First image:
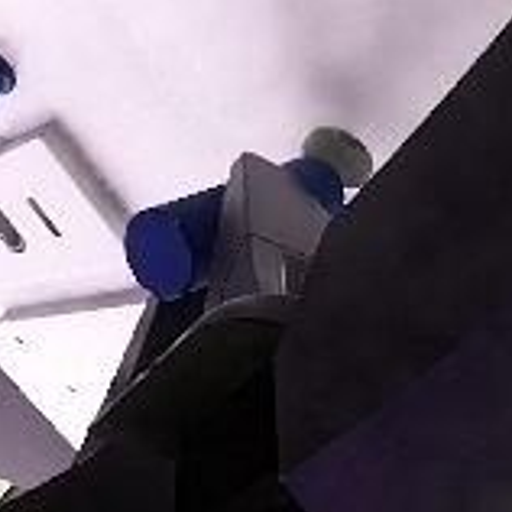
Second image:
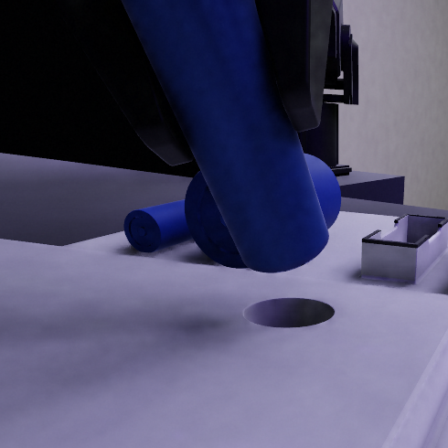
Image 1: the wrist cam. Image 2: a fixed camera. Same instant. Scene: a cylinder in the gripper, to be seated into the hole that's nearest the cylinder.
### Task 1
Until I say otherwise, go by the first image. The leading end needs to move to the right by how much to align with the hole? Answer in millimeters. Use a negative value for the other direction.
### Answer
0.3

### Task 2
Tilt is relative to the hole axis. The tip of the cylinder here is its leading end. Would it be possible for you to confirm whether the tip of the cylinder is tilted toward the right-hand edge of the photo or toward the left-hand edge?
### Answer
It is tilted toward the right-hand edge.

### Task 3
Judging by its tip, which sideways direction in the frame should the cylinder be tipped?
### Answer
Left

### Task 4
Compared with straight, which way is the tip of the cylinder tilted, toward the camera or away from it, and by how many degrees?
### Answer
Away from the camera, 18°

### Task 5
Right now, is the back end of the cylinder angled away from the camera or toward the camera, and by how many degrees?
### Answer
Toward the camera, 18 degrees

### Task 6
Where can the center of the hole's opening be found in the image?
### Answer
(337, 158)

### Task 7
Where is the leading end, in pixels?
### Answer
(312, 192)

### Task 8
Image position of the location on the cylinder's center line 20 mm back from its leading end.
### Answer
(258, 215)

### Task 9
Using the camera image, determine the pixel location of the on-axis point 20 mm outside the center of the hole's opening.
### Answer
(298, 216)

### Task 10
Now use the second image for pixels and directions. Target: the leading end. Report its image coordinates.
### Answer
(286, 246)

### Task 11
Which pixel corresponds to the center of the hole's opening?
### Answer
(289, 311)

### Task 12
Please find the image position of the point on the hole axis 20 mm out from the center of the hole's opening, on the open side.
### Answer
(285, 203)

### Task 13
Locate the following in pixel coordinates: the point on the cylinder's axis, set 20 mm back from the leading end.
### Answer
(245, 140)

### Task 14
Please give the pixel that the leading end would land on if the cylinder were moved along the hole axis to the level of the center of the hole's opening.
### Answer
(288, 311)

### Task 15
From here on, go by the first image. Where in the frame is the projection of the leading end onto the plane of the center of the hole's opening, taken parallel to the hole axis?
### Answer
(336, 157)

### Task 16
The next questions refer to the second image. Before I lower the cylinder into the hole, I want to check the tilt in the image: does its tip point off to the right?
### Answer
Yes

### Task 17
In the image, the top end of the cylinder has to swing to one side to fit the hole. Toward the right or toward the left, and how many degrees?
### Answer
Toward the right, 16°
